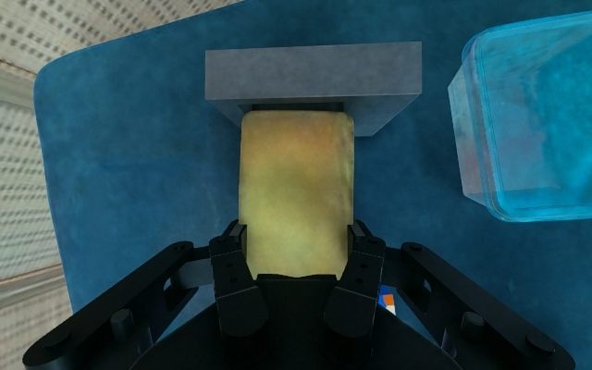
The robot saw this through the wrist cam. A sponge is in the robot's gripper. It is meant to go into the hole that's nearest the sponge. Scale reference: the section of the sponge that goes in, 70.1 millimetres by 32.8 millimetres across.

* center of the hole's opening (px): (295, 112)
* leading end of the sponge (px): (296, 119)
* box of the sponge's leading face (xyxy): [248, 109, 344, 126]
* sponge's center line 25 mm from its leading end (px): (296, 154)
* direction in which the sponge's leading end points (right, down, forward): [0.01, -1.00, 0.07]
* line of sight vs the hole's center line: 71°
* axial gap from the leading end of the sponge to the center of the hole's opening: 4.4 mm
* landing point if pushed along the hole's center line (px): (296, 112)
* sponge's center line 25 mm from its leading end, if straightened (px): (296, 155)

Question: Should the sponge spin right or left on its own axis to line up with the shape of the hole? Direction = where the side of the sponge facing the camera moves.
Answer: left

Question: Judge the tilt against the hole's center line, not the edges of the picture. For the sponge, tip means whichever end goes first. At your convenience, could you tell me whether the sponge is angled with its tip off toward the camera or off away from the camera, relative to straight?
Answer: Away

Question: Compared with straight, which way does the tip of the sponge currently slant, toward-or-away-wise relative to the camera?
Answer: Away from the camera

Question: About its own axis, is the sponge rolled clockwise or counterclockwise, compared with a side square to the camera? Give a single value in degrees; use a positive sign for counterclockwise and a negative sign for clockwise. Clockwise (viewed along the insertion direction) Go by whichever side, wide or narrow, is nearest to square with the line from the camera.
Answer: 0
